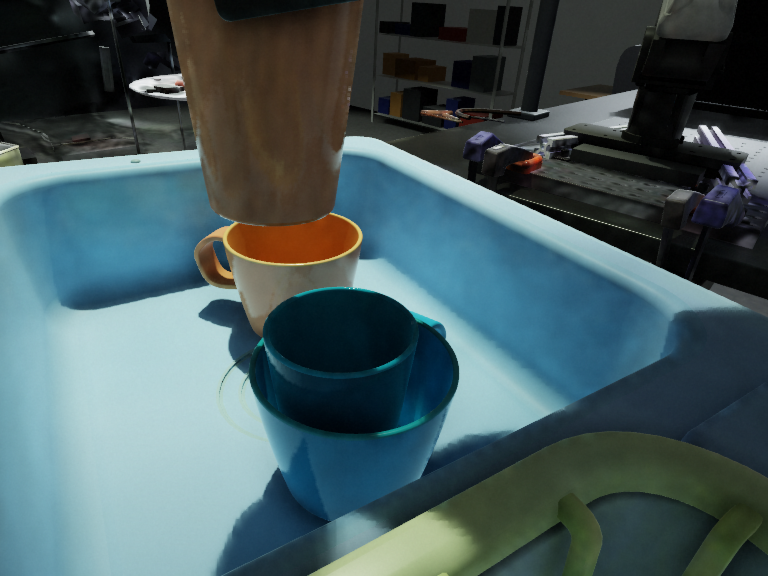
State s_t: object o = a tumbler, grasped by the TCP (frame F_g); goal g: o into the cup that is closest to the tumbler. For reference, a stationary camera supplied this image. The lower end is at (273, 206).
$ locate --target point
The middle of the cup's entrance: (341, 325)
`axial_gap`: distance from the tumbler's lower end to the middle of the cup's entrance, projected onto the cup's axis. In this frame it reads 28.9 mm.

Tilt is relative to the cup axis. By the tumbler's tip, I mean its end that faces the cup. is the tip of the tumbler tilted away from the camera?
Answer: no
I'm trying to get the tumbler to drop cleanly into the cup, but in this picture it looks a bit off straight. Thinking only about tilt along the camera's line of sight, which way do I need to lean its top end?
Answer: Toward the camera
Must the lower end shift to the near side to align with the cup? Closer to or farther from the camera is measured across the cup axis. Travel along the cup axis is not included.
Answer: yes
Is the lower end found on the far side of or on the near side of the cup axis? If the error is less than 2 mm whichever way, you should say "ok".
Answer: far side
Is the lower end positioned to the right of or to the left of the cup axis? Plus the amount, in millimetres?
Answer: 16.5 mm left
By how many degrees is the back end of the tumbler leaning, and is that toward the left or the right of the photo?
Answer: 1.6°, toward the right.
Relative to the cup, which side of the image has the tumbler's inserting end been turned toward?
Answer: Left
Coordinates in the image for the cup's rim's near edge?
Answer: (347, 371)
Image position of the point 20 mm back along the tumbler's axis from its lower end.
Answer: (271, 123)
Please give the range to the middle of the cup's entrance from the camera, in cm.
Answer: 13.1 cm
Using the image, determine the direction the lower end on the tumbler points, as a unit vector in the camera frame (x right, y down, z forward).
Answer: [-0.08, 0.88, 0.47]
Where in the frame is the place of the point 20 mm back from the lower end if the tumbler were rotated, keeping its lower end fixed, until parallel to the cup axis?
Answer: (268, 123)
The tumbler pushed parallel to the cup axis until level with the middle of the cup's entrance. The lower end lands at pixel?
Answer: (279, 303)
